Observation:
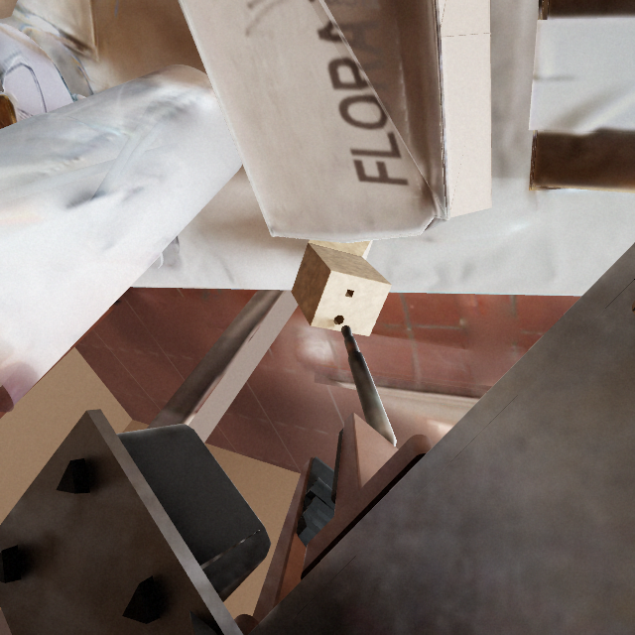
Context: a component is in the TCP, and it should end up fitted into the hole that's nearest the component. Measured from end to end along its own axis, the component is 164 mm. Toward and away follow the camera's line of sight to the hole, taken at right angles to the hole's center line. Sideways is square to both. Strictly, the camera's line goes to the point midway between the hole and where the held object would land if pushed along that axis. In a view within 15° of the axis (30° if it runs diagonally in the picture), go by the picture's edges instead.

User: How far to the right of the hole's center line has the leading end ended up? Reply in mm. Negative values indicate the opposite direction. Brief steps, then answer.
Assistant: Leading end at (345, 329), hole at (339, 320)
Gap along the axis ≈ 10.6 mm
Pushed straight in, it lands at (340, 321)
Its miss has a component of 0.2 px right
Scale that way ≈ 1.49 px/mm
Offset = 0.2 / 1.49 = 0.1 mm
Final answer: 0.1
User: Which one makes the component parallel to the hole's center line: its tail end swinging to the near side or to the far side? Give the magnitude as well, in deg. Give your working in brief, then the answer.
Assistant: If it were straight, the component would be seen about 37° from end-on
It's seen about 21° from end-on
Its tail end leans 37 - 21 = 16° to the near side, so its leading end points to the far side
Final answer: 16° to the far side
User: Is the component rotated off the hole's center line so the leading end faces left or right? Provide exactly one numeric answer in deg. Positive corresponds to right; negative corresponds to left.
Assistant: 6
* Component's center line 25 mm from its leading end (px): (350, 343)
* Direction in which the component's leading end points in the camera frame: [-0.05, -0.31, 0.95]
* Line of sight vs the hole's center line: 35°
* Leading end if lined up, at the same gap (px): (344, 327)
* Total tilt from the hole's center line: 18°
